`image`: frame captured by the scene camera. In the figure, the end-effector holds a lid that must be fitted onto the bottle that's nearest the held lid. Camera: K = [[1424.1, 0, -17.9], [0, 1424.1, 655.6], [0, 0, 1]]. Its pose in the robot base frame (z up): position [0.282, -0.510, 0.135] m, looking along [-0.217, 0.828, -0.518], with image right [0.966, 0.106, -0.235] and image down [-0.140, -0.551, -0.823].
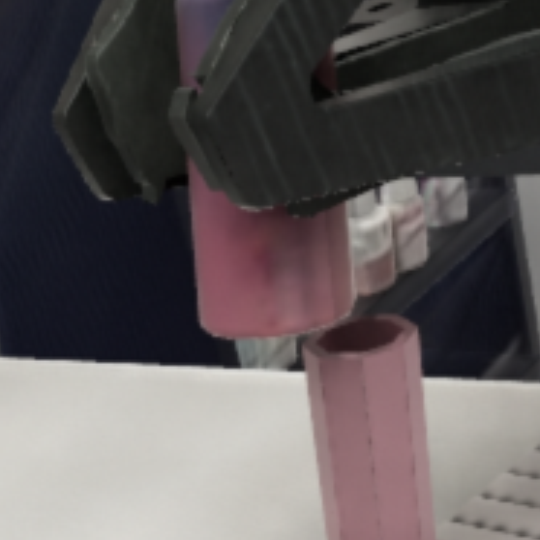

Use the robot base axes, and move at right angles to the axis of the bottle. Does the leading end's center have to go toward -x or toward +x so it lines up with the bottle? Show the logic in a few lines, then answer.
Move to the right ≈ 8.3 mm, along [1.00, -0.04, 0.00]
Move further from the camera ≈ 5.4 mm, along [0.04, 1.00, 0.00]
x: 8.3 × 1.0 + 5.4 × 0.04 = 8.5 mm
Answer: +x

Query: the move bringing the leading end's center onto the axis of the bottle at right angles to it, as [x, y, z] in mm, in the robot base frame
[8.5, 5.0, 0.0]

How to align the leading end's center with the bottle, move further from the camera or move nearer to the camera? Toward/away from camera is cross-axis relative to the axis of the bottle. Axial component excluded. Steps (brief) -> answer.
Leading end at (278, 320), bottle at (359, 336)
Gap along the axis ≈ 5.5 mm
Pushed straight on, it lands at (284, 367)
Its miss has a component of 18.9 px nearer to the camera
Scale that way ≈ 3.51 px/mm
Offset = 18.9 / 3.51 = 5.4 mm
Answer: Further

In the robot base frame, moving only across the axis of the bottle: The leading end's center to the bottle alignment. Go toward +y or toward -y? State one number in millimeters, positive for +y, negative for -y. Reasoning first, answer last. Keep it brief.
Move to the right ≈ 8.3 mm, along [1.00, -0.04, 0.00]
Move further from the camera ≈ 5.4 mm, along [0.04, 1.00, 0.00]
y: 8.3 × -0.04 + 5.4 × 1.0 = 5.1 mm
Answer: 5.1

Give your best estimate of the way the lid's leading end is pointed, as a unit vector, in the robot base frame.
[-0.05, -0.11, -0.99]

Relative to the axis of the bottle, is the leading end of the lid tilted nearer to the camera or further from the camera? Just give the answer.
Nearer

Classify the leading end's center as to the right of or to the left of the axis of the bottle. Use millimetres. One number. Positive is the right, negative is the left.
-8.3

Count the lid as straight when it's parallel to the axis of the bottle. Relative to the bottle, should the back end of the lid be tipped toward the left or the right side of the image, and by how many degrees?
Toward the left side, 3 degrees

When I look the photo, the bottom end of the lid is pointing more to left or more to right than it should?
left

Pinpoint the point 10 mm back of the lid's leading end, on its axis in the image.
(270, 225)

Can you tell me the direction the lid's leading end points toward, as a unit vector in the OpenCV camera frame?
[0.17, 0.89, 0.43]

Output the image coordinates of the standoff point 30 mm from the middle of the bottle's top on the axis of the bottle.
(329, 53)

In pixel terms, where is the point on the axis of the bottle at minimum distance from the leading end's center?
(354, 288)
